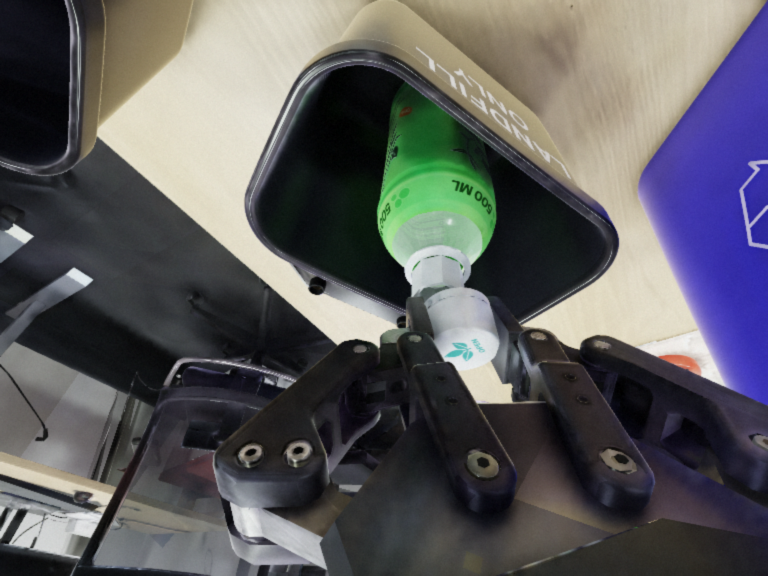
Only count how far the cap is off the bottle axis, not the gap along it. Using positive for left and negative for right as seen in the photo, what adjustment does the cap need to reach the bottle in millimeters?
+6.7 mm

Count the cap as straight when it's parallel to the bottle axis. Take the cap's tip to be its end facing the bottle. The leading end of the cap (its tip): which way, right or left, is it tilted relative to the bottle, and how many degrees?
Left, 5°

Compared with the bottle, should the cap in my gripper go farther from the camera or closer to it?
It should go farther from the camera.

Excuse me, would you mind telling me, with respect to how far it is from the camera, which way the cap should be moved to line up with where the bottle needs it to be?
Farther from the camera

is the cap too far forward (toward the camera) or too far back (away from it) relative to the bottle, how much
too far forward, 3.3 mm
